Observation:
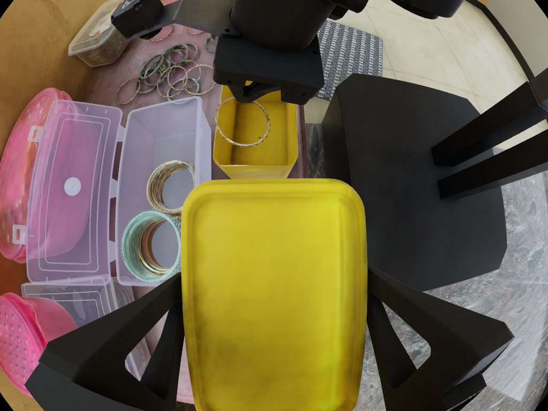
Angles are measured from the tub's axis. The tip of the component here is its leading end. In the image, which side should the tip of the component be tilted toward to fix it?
Right

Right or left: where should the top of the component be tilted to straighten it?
left

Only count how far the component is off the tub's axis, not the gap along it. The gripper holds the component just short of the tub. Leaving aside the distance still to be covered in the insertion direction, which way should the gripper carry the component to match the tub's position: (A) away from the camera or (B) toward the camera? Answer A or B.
A

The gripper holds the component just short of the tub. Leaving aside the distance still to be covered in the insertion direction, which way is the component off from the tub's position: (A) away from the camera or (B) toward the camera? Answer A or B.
B

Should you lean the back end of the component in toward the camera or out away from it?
away

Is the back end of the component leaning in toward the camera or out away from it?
toward

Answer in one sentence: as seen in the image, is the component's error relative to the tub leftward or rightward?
Its error is leftward.
